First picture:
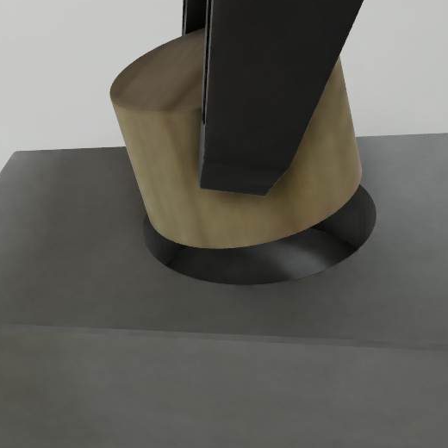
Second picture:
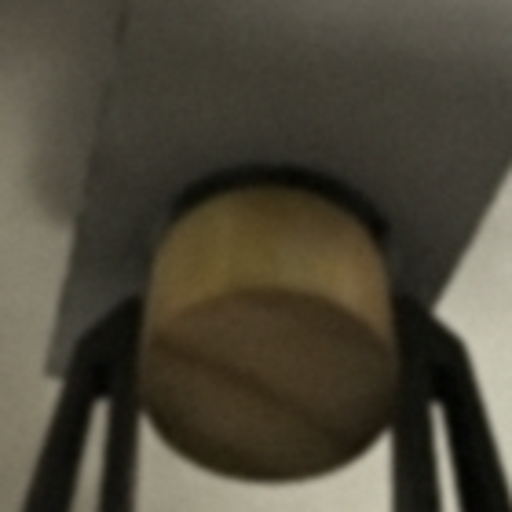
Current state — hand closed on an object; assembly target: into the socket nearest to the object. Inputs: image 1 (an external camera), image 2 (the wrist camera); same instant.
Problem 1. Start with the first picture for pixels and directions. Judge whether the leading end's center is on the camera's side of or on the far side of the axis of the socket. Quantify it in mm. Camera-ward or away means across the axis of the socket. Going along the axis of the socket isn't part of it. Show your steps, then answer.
The first picture: leading end at (251, 190), socket at (254, 216)
The second picture: leading end at (267, 283), socket at (273, 259)
Let g be the gap along the axis, d the offset away from the first picture's camera, and s the offset to the right in the first picture
s ≈ -0.1 mm
In the first picture it looks 3.9 mm out along the axis: 0.84 g + 0.54 d = 3.9
In the second picture it looks -0.5 mm across the axis (right is positive): 1.0 d - 0.05 s = -0.5
Solving: g = 5.0 mm, d = -0.5 mm
Final answer: camera's side, 0.5 mm
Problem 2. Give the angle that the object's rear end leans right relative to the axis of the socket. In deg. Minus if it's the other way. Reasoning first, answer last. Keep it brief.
Leading end at (251, 190)
10 mm back along its center line: (235, 131)
If it were straight, that would be at (244, 131)
The difference has a component of 9.0 px left
At about 7.18 px/mm, that's 9.0 / 7.18 = 1.3 mm
Its rear end leans asin(1.3 / 10) = 7° that way, so its leading end points right
Final answer: -7
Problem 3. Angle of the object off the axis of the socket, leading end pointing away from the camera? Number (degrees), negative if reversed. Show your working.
If it were straight, the object would be seen about 59° from end-on
It's seen about 62° from end-on
Its rear end leans 62 - 59 = 3° away from the camera, so its leading end points towards the camera
Final answer: -3
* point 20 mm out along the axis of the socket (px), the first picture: (242, 98)
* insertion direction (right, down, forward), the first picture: [0.23, 0.84, 0.50]
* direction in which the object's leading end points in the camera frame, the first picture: [0.34, 0.84, 0.42]
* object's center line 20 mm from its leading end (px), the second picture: (267, 384)
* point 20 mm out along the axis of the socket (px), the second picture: (264, 368)
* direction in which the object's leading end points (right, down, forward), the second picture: [0.07, -0.50, 0.87]
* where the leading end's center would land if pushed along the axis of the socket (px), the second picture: (269, 258)
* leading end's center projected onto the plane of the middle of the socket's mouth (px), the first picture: (254, 218)
